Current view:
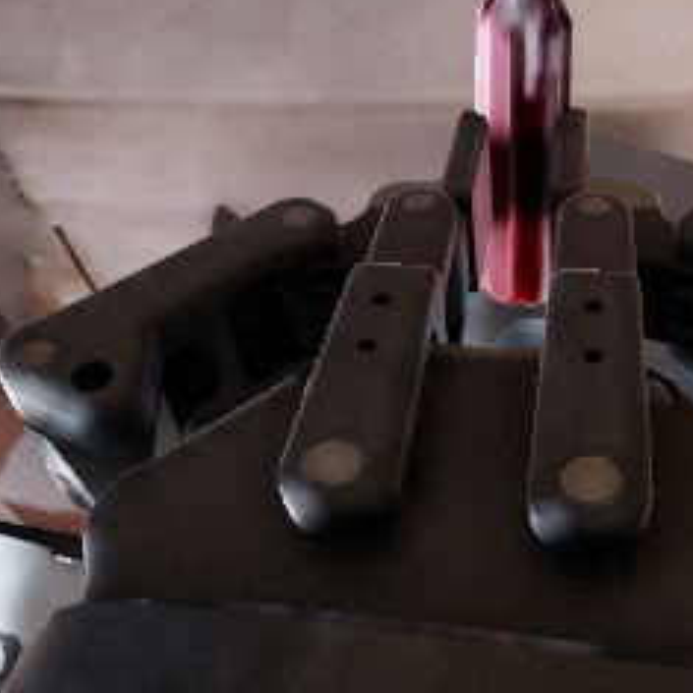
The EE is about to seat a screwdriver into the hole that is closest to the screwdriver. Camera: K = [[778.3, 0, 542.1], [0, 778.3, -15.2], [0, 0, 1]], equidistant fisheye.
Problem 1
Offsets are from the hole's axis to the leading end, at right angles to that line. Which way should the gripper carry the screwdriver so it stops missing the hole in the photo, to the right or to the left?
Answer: It should carry it to the right.

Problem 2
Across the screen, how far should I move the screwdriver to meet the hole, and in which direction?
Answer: 3.0 mm to the right

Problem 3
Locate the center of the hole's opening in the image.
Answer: (539, 354)

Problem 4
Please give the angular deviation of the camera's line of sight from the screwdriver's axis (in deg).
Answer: 57.4

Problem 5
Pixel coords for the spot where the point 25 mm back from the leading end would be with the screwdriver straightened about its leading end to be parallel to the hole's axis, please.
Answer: (517, 216)

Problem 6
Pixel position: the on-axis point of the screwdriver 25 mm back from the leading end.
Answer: (522, 193)

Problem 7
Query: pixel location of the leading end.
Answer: (522, 289)

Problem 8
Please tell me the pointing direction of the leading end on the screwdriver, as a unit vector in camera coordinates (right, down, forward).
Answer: [-0.01, 0.98, 0.18]

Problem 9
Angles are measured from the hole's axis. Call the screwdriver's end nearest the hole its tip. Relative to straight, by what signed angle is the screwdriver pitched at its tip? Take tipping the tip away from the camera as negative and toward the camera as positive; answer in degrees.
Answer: +18.9°

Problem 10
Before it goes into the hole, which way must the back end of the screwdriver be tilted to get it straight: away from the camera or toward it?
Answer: The back end must be tilted 18.9° toward the camera.

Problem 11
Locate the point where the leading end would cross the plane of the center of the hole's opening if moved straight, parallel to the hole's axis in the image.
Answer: (524, 325)

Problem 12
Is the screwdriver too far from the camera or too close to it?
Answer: Too far from the camera, by 8.9 mm.

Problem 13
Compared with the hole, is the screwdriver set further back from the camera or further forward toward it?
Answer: Further back

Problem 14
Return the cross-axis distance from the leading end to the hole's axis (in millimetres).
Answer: 9.4
